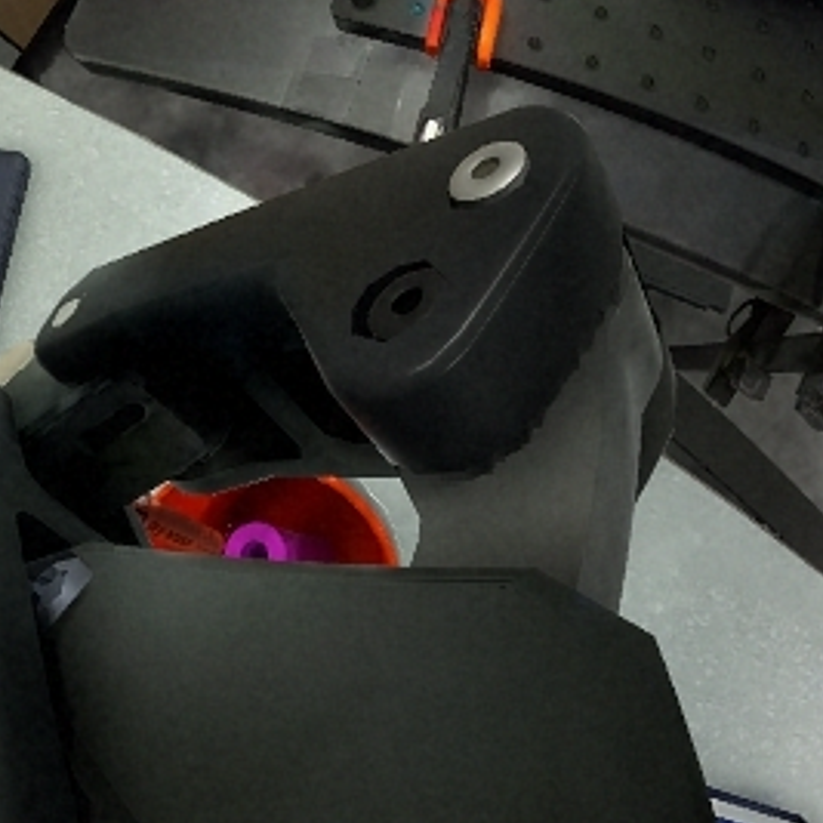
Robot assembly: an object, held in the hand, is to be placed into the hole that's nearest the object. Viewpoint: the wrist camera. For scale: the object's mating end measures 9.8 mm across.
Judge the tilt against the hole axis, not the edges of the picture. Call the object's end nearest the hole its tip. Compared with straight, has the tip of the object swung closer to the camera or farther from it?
farther
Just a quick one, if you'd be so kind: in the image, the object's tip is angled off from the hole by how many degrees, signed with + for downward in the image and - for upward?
+5°
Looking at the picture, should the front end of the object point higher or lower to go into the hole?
higher
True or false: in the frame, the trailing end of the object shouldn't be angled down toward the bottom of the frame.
False
